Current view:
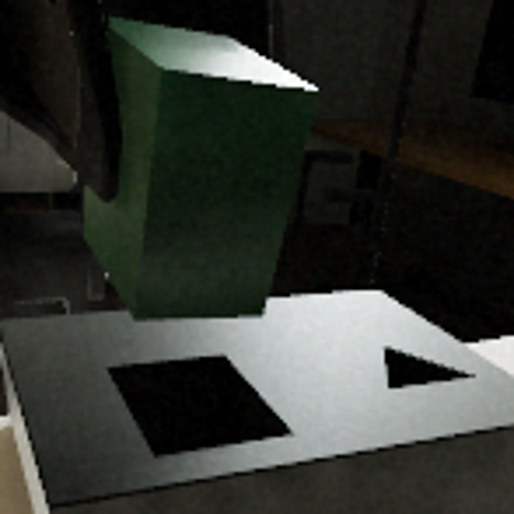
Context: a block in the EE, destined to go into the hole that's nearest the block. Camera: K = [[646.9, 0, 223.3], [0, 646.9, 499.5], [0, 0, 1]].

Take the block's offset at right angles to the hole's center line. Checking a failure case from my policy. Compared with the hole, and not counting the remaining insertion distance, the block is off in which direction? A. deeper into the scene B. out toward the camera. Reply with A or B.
A
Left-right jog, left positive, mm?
-5.9 mm
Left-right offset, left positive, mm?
5.9 mm
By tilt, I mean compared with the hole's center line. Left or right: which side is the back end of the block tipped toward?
Right
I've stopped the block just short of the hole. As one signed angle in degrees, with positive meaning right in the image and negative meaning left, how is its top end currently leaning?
7°
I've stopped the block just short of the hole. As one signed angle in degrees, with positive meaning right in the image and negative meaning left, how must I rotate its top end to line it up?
-7°
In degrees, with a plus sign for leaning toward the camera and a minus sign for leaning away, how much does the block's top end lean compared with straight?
+6°
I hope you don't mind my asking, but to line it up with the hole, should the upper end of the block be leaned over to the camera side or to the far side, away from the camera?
Far side
